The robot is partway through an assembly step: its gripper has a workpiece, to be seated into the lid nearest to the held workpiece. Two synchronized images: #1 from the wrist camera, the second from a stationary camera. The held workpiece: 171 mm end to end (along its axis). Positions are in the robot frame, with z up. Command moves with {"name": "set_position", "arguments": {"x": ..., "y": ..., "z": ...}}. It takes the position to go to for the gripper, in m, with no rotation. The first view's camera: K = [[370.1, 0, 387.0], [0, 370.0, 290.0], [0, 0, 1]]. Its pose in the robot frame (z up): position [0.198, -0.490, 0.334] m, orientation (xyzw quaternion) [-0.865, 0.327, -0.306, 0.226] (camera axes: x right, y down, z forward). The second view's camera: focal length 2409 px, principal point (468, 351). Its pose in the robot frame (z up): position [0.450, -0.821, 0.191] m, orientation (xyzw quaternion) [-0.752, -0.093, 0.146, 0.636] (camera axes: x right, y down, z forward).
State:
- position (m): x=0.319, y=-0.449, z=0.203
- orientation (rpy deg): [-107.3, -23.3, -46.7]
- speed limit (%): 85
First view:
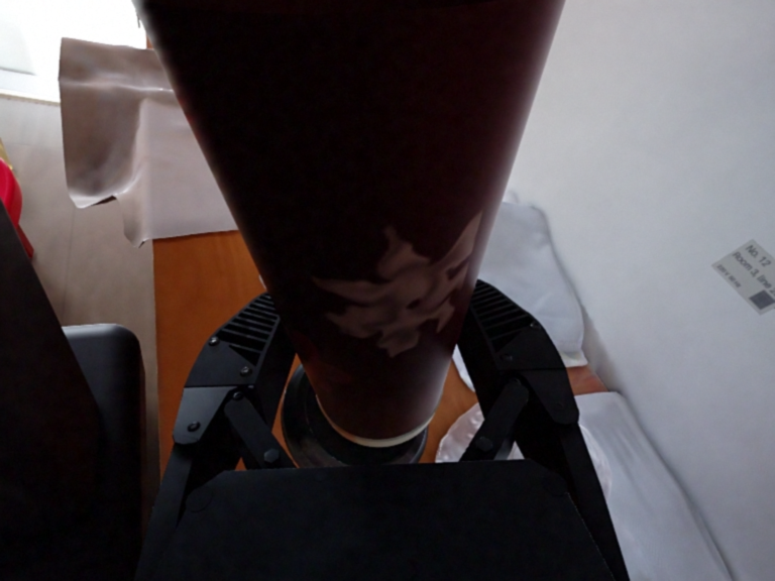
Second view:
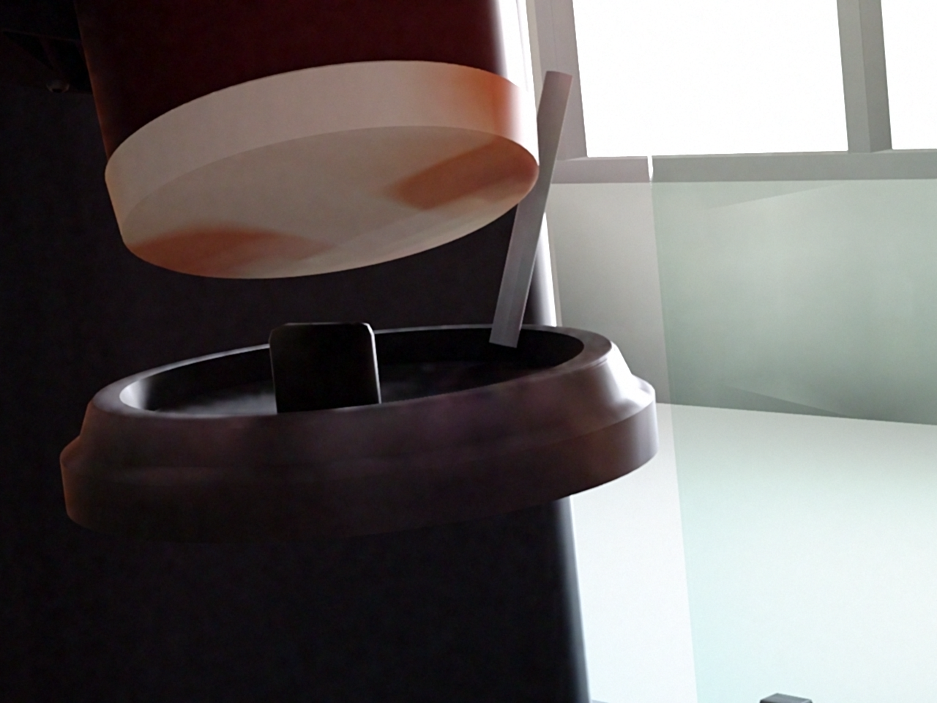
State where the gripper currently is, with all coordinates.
x=0.319, y=-0.449, z=0.203
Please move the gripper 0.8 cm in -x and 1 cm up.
{"name": "set_position", "arguments": {"x": 0.311, "y": -0.449, "z": 0.213}}
